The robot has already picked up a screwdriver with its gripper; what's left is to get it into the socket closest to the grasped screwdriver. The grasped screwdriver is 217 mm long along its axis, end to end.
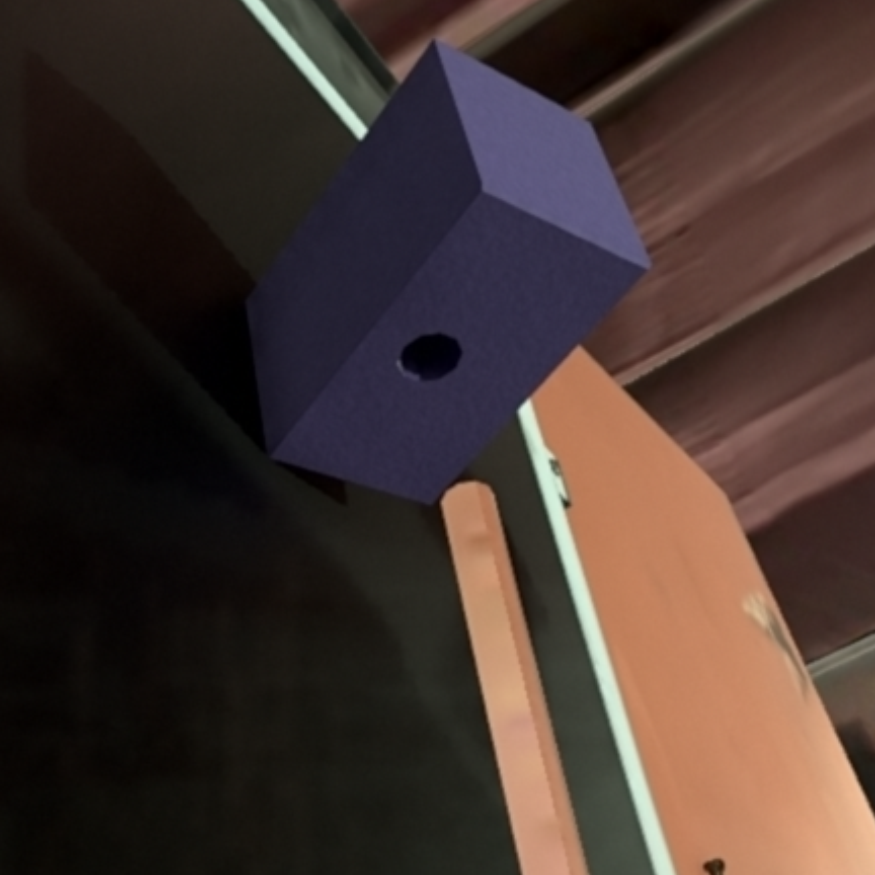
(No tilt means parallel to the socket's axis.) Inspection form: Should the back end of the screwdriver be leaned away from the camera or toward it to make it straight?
The back end should be leaned 2° away from the camera.
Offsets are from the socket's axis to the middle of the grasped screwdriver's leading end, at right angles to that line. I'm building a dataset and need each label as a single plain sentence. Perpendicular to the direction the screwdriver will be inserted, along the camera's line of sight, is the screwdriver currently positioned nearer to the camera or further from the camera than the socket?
It is positioned further from the camera.
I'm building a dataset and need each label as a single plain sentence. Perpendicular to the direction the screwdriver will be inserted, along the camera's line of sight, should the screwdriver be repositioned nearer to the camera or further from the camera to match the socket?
It should be repositioned nearer to the camera.
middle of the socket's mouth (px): (430, 357)
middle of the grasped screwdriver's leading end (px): (467, 498)
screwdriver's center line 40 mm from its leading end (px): (548, 808)
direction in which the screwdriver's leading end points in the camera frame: [-0.23, -0.73, 0.64]
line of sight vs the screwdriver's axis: 50°
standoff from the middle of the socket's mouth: 19.3 mm
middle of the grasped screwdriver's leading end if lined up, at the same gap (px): (461, 476)
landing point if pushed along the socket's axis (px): (436, 380)
